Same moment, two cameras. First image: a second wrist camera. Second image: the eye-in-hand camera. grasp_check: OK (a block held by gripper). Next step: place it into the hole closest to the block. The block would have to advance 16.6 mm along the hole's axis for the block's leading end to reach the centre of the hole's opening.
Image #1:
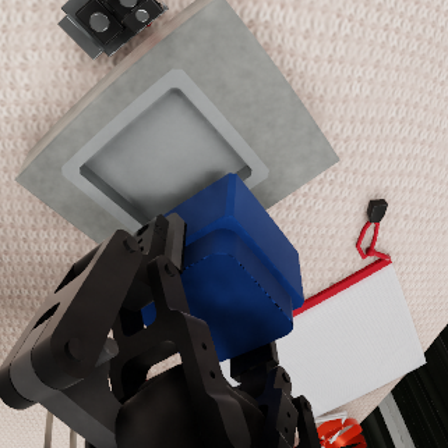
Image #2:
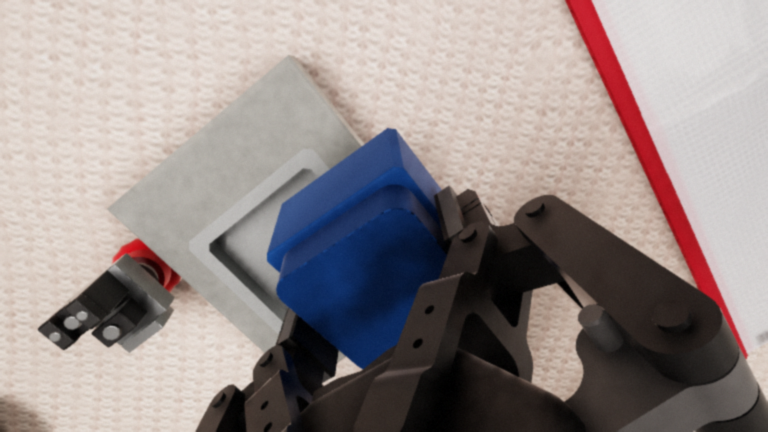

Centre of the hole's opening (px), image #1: [166, 170]
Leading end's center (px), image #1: [219, 242]
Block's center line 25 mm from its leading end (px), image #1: [215, 275]
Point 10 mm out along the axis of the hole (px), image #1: [167, 181]
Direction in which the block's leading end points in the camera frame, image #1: [0.08, -0.62, 0.78]
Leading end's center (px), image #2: [377, 217]
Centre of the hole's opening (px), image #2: [301, 255]
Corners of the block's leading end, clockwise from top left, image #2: [278, 205], [392, 123], [472, 229], [366, 293]
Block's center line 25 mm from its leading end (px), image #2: [380, 251]
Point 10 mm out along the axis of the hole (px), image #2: [300, 264]
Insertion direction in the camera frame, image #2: [-0.11, -0.32, 0.94]
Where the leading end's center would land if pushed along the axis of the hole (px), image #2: [374, 206]
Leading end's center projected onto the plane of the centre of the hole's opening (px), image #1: [214, 223]

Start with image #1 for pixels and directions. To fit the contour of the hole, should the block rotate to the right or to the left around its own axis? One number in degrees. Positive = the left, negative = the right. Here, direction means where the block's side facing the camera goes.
0

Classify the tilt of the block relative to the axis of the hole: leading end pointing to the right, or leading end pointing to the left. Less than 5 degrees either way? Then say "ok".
Right

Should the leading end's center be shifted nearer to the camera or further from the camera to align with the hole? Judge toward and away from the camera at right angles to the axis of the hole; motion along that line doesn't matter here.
Nearer

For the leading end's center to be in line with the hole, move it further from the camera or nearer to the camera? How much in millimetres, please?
Nearer, 37 mm

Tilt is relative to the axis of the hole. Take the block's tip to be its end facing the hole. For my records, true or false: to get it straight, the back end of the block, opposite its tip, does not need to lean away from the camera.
False

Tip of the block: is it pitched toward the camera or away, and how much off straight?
Away, 5°
